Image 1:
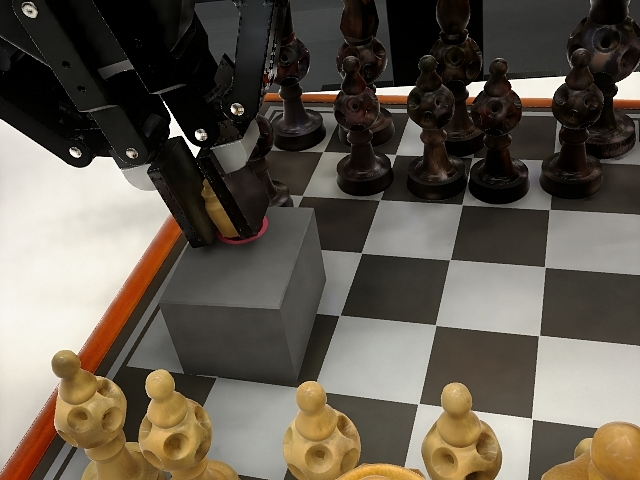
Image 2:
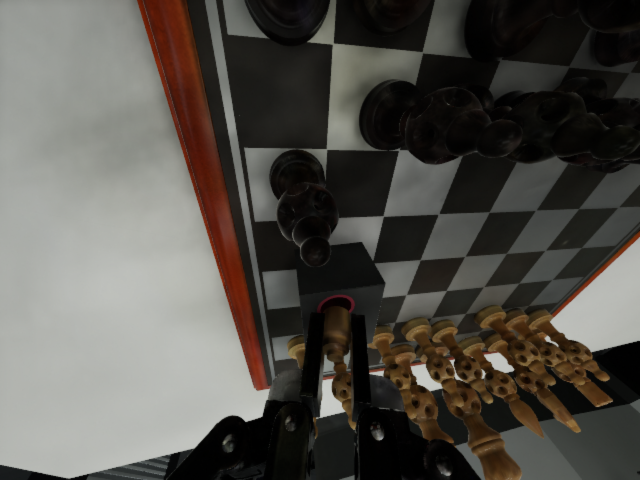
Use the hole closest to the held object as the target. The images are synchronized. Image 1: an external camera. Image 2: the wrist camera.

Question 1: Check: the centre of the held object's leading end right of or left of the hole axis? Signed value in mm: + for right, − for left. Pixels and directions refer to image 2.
-0.6
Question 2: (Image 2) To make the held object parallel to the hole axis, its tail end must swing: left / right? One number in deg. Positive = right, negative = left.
14
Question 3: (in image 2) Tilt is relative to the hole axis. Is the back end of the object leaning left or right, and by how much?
Left, 14°
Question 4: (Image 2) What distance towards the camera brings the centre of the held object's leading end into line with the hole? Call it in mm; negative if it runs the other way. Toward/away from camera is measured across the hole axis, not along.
2.2
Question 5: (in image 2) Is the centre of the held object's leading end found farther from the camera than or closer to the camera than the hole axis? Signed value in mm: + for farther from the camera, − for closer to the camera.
2.2
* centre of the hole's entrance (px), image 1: (241, 226)
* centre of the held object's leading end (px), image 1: (238, 226)
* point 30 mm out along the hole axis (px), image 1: (225, 163)
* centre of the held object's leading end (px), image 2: (336, 313)
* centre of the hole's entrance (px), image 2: (336, 308)
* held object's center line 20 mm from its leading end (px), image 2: (335, 351)
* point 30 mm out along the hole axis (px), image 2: (351, 365)
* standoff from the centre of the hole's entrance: 2.0 mm
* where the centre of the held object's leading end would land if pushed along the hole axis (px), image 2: (335, 310)
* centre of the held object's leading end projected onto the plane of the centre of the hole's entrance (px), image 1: (239, 230)
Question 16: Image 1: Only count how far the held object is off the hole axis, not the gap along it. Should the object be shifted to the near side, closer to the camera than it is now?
No
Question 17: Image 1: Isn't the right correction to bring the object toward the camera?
No
